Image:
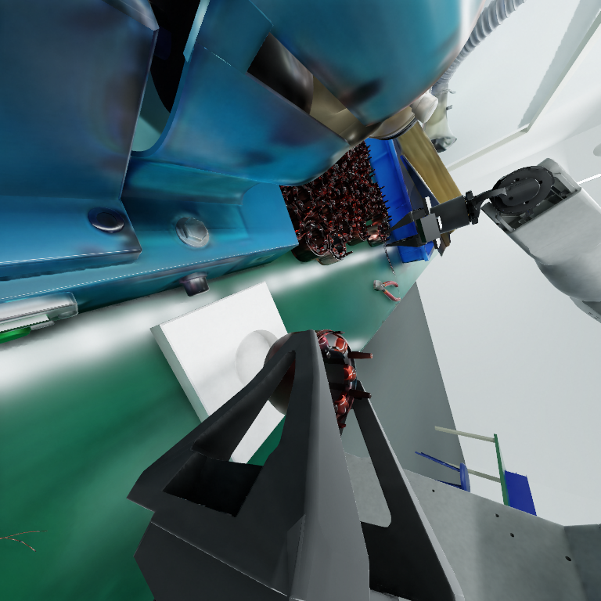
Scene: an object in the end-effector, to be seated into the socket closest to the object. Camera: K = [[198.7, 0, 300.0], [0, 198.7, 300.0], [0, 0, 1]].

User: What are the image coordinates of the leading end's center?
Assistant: (292, 370)

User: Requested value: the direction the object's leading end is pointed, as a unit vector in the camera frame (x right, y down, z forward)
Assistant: [-0.72, 0.16, 0.67]

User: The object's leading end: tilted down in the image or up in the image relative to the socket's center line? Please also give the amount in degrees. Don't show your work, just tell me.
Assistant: Up, 1°

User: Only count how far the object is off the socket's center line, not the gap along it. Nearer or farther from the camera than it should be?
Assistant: nearer

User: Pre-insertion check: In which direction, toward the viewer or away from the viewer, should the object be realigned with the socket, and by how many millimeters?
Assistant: Away from the viewer, 12.3 mm

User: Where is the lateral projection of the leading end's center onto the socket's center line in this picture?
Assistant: (305, 360)

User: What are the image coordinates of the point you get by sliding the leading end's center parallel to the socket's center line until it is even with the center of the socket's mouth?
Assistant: (248, 367)

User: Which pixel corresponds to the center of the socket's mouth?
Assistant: (261, 358)

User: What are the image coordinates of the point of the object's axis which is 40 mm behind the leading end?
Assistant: (346, 377)

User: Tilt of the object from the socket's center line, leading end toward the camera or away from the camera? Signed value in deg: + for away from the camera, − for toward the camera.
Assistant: 0
